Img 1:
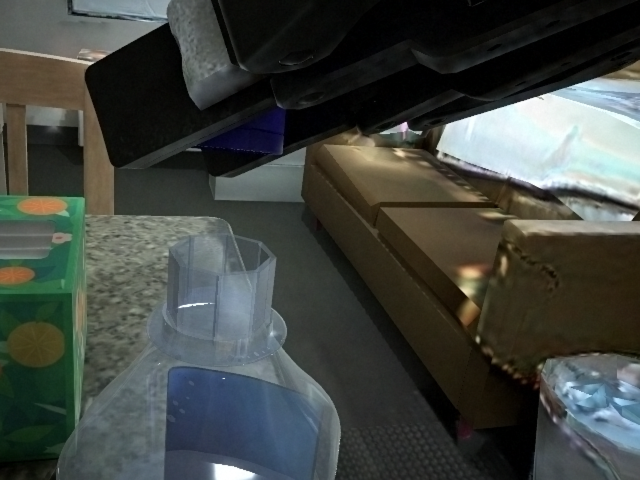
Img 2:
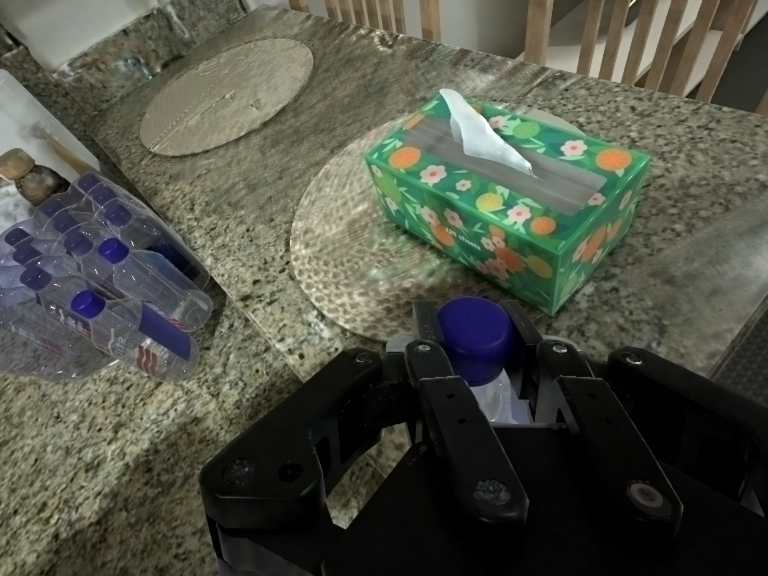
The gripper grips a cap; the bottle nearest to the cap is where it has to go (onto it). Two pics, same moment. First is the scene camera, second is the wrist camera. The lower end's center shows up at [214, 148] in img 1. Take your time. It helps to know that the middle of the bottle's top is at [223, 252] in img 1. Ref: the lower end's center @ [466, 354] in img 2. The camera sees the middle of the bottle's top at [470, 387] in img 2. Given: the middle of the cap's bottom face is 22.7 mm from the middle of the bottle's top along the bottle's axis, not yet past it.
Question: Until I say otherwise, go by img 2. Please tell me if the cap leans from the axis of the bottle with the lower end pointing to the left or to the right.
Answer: Left
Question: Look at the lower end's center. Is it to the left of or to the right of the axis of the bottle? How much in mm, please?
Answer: 1.9 mm right
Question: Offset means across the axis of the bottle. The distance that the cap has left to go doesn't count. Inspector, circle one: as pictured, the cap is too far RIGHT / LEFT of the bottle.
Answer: Right
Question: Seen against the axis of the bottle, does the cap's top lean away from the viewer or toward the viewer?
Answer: Away
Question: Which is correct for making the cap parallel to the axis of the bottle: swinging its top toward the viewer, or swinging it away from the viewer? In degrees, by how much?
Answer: 8 deg toward
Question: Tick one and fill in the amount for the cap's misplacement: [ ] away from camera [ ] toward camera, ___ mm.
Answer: Away from camera, 4.8 mm
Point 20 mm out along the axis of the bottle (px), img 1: [229, 167]
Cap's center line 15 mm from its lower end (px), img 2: [472, 331]
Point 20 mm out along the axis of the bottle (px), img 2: [465, 369]
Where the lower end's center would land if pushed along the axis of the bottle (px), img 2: [472, 376]
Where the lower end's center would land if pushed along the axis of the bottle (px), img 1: [208, 244]
